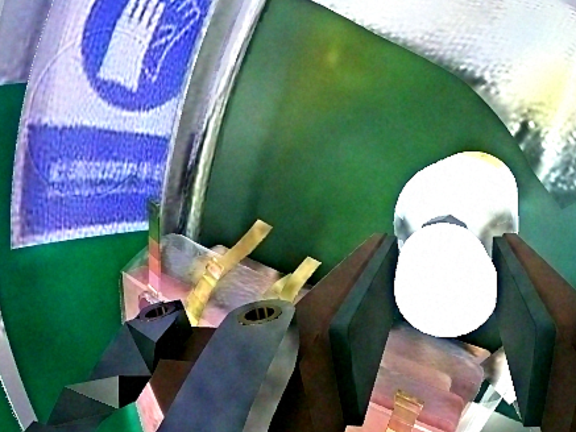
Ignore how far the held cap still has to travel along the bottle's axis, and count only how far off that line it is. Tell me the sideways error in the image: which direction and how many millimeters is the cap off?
Right, 14.9 mm
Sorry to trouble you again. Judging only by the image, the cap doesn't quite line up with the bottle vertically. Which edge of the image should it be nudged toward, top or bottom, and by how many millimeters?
Bottom, 5.9 mm
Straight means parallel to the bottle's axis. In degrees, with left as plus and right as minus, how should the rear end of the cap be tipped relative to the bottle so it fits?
+14°
